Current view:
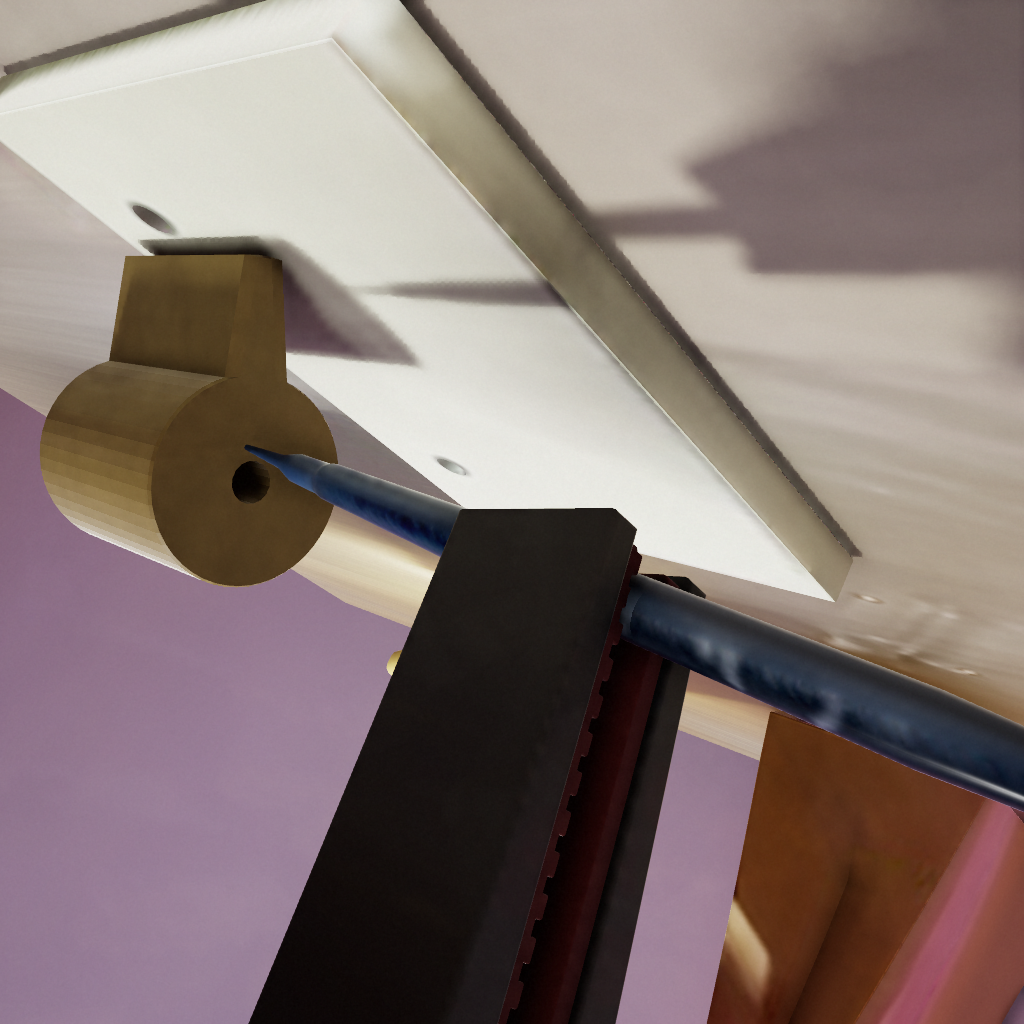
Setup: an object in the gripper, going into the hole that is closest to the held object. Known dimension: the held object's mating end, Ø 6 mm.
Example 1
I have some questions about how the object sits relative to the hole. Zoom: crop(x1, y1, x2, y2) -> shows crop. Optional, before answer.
crop(180, 310, 400, 530)
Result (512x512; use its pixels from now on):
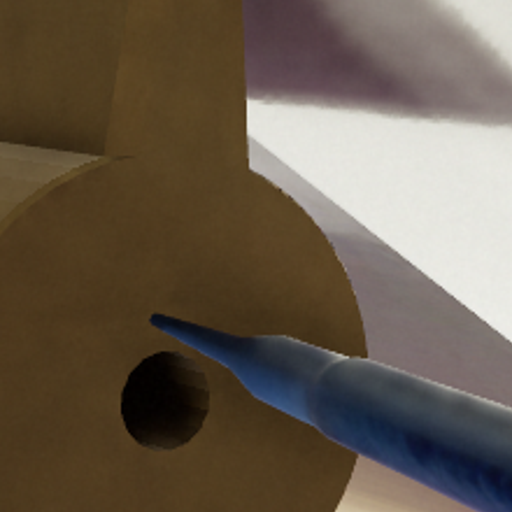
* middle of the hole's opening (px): (165, 401)
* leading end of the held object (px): (155, 319)
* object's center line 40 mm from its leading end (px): (466, 448)
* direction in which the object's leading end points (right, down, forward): [-0.66, -0.24, 0.71]
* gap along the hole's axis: 2 mm
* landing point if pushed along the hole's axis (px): (142, 316)
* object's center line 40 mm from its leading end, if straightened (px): (496, 396)
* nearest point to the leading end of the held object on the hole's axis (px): (179, 404)
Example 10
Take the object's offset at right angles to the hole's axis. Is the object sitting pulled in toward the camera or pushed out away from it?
Pulled in toward the camera, 4 mm.
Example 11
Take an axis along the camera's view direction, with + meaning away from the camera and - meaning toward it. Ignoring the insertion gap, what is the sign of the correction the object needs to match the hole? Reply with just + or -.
+
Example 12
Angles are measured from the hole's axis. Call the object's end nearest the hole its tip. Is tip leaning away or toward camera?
away
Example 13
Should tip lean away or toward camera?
toward
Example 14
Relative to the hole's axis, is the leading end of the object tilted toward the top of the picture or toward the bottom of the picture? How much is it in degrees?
up, 5 degrees
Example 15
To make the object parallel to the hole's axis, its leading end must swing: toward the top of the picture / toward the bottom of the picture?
down
